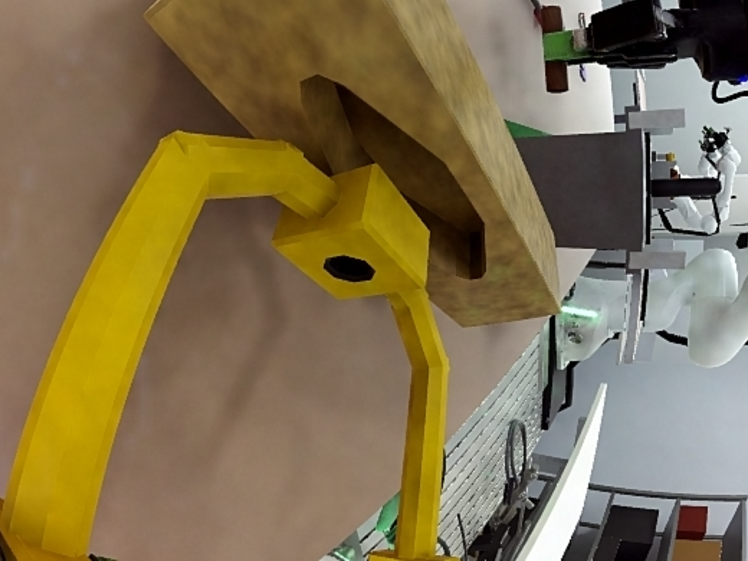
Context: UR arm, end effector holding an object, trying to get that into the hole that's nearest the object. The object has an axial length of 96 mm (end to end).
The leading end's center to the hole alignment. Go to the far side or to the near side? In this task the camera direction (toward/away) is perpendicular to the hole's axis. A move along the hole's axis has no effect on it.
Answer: Far side
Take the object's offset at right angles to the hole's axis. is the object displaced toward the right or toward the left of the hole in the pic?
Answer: toward the left
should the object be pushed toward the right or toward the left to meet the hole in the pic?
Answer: toward the right
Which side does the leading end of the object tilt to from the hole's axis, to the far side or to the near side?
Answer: Far side
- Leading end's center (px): [360, 209]
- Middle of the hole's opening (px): [414, 207]
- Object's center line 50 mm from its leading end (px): [319, 431]
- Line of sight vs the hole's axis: 56 degrees
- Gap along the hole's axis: 3.3 mm
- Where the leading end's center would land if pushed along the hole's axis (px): [362, 197]
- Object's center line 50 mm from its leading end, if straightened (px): [323, 433]
